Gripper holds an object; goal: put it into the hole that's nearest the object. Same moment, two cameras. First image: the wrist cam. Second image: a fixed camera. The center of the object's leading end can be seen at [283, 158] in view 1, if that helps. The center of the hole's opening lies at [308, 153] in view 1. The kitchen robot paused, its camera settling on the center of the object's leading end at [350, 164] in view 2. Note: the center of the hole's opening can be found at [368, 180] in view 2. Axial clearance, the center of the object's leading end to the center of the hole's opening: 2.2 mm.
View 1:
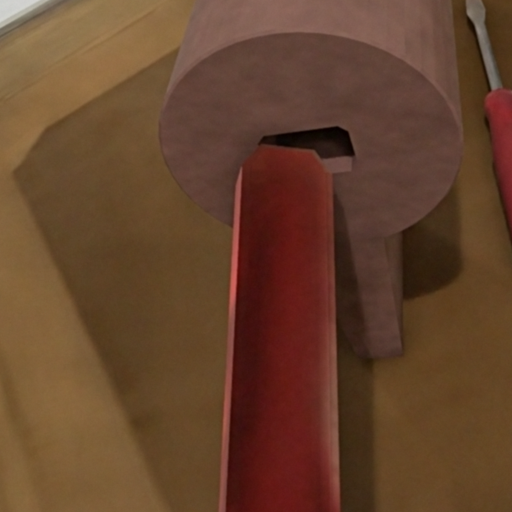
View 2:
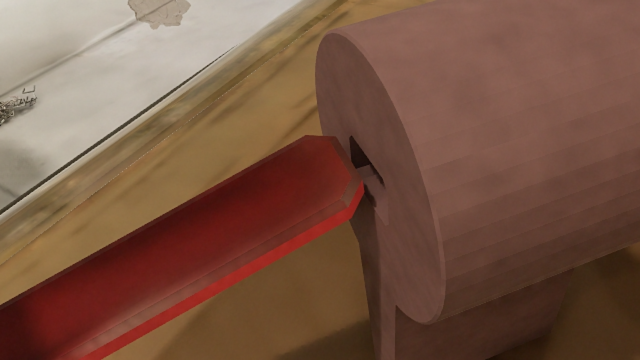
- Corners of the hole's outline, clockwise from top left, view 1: [255, 137], [346, 124], [359, 169], [272, 180]
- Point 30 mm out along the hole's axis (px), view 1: [296, 254]
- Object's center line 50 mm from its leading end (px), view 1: [278, 370]
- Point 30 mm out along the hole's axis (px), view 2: [247, 220]
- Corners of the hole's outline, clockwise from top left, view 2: [348, 130], [386, 184], [389, 231], [352, 176]
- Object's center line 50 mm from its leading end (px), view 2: [166, 265]
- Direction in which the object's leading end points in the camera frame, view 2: [0.88, -0.48, 0.04]
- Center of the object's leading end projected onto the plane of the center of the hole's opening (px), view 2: [359, 162]
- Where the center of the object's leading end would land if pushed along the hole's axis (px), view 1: [284, 151]

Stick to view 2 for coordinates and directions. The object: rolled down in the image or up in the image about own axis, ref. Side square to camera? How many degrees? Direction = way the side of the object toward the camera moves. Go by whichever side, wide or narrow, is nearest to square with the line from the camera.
Up, 19 degrees

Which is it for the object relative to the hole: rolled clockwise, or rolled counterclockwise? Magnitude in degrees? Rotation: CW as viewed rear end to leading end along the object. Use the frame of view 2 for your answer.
Clockwise, 27 degrees

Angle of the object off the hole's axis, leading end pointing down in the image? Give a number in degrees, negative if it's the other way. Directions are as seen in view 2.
-10

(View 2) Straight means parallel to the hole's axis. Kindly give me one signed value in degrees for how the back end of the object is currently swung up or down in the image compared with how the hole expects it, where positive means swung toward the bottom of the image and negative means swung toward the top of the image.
+10°

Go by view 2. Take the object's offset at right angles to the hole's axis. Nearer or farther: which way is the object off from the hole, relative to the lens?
Farther

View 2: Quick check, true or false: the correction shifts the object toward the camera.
True

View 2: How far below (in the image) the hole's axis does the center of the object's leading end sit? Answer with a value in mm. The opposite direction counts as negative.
-4.8

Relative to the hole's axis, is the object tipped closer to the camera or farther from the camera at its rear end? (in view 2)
Farther
